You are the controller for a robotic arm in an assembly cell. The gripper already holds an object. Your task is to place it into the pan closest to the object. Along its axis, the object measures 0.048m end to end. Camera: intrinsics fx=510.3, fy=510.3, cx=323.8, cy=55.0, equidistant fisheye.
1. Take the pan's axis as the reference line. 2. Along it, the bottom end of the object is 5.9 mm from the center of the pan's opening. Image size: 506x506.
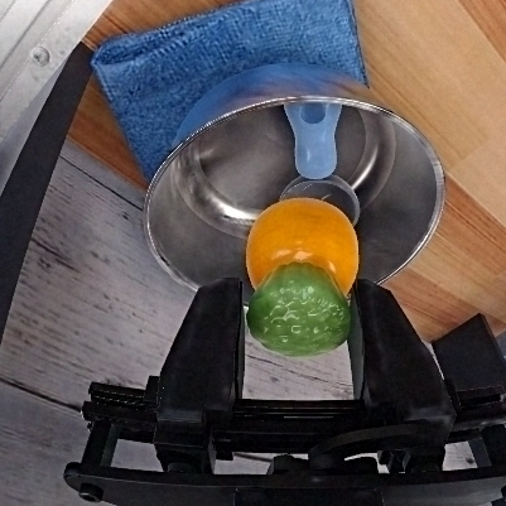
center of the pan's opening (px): [300, 225]
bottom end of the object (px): [303, 235]
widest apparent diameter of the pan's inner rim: 290 px
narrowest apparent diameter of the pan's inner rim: 201 px
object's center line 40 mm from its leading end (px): [301, 314]
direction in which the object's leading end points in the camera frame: [-0.02, -0.30, 0.95]
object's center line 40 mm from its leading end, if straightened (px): [322, 326]
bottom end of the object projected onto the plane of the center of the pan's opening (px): [300, 224]
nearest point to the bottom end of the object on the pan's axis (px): [303, 237]
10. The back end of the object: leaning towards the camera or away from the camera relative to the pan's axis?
towards
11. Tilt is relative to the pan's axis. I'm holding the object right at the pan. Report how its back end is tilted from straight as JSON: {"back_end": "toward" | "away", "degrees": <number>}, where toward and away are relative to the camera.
{"back_end": "toward", "degrees": 11}
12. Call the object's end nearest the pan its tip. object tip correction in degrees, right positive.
-8
